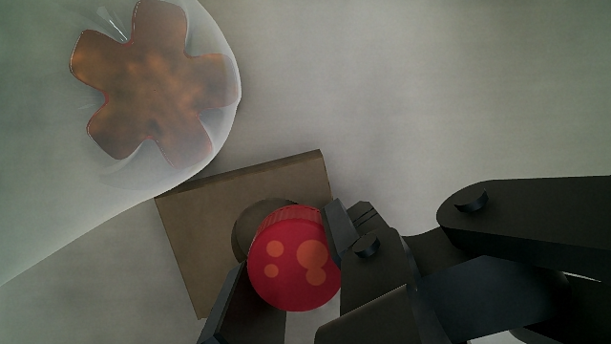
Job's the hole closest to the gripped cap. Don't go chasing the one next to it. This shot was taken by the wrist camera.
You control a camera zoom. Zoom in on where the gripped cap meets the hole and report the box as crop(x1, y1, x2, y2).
crop(130, 84, 390, 344)
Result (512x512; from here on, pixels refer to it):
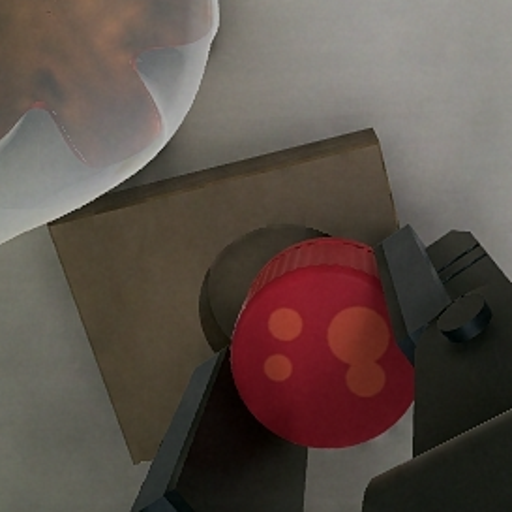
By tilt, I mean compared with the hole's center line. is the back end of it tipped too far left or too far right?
left
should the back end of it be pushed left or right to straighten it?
right
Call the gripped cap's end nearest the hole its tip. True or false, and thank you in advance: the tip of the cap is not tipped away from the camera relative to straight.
False
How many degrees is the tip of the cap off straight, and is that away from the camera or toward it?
3°, away from the camera
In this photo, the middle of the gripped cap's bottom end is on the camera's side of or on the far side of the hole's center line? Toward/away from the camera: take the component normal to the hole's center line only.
Camera's side
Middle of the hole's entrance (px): (287, 309)
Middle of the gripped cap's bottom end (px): (330, 321)
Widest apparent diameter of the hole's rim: 176 px
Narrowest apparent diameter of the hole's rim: 163 px
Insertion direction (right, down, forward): [-0.03, -0.21, 0.98]
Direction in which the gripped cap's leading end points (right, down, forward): [0.03, -0.16, 0.99]
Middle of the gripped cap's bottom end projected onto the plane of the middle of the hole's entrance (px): (330, 298)
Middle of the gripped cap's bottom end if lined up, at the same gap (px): (283, 332)
